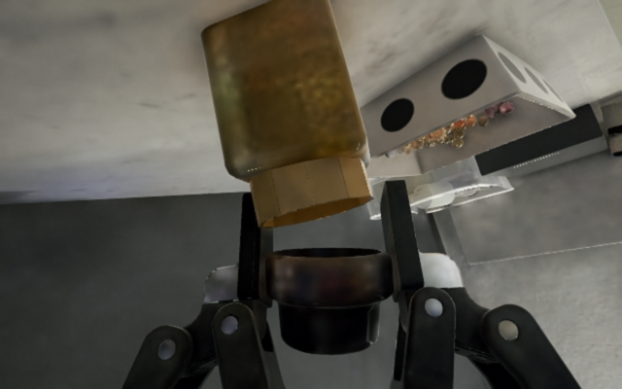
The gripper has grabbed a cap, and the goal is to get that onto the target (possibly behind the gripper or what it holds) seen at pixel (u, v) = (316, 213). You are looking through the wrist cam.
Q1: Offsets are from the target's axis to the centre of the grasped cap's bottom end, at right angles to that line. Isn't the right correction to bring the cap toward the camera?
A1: Yes
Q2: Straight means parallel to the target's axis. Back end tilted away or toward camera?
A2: away
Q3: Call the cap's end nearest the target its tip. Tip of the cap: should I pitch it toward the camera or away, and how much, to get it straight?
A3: Away, 5°
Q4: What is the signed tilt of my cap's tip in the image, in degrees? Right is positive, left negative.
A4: 13°
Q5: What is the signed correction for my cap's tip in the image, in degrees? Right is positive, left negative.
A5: -13°
